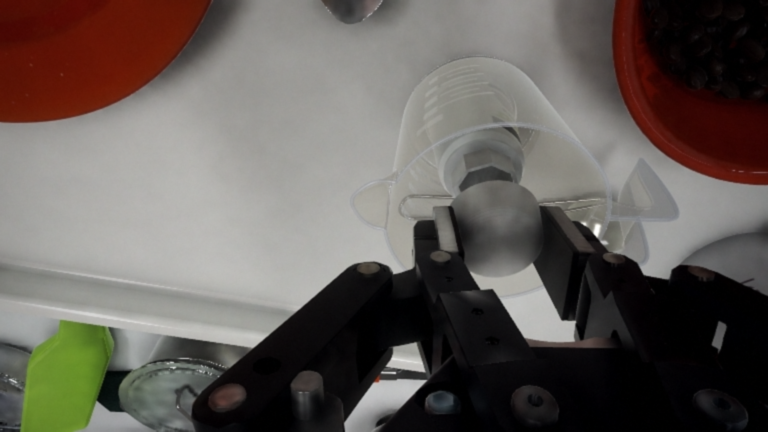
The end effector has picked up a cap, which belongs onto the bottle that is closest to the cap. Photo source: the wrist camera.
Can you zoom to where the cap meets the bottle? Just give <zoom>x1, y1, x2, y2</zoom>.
<zoom>380, 100, 570, 290</zoom>
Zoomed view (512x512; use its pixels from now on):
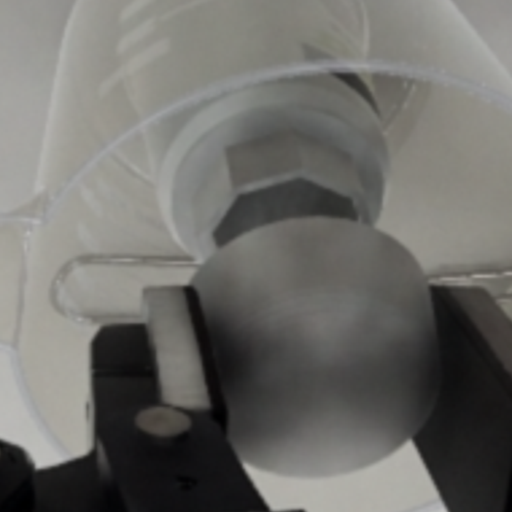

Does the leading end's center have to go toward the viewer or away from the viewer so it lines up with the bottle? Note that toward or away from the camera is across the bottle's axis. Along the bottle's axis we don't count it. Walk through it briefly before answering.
Leading end at [302, 322], bottle at [287, 245]
Gap along the axis ≈ 26.3 mm
Pushed straight on, it lands at [276, 208]
Its miss has a component of 38.6 px toward the viewer
Scale that way ≈ 5.65 px/mm
Offset = 38.6 / 5.65 = 6.8 mm
So: away

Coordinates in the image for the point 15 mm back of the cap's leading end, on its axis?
[321, 400]

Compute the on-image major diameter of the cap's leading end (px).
258 px

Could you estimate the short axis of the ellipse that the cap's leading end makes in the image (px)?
196 px

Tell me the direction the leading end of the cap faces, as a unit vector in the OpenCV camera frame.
[0.03, -0.61, 0.79]

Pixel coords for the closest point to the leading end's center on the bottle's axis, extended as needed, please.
[313, 361]

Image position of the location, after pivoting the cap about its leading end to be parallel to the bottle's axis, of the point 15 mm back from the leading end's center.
[320, 400]
